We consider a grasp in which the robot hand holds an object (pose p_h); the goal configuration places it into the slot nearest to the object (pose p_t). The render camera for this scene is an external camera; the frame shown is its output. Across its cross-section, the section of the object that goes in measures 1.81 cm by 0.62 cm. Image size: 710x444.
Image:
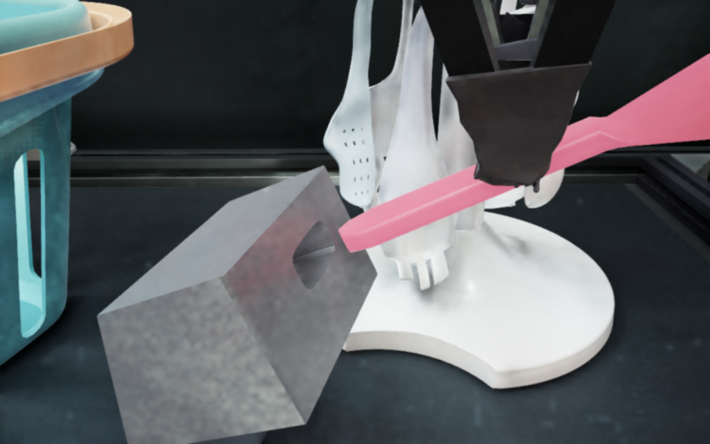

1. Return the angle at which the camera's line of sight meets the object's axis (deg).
65°

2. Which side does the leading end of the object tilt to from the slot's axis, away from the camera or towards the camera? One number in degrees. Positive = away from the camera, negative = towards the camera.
-2

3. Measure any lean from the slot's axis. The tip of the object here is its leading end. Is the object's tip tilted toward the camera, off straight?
Yes.

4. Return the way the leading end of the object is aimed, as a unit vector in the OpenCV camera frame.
[-0.86, 0.34, 0.39]

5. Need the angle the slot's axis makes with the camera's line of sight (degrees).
61°

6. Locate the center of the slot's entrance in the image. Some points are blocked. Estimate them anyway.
(315, 253)

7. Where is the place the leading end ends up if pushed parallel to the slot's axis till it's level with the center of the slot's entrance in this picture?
(332, 241)

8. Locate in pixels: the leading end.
(344, 237)

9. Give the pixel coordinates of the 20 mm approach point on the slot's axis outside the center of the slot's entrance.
(384, 232)

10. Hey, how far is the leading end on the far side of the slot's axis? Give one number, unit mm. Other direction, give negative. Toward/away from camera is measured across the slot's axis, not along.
+11

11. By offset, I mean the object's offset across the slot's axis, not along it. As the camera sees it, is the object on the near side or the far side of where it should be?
the far side

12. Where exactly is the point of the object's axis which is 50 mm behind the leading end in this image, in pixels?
(523, 169)

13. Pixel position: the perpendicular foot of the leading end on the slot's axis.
(328, 249)

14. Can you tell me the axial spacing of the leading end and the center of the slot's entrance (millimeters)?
4 mm

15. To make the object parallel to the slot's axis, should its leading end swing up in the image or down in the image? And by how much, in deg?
Up, 3°

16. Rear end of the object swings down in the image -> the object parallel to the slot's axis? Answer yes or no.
Yes

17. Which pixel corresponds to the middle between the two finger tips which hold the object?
(521, 167)
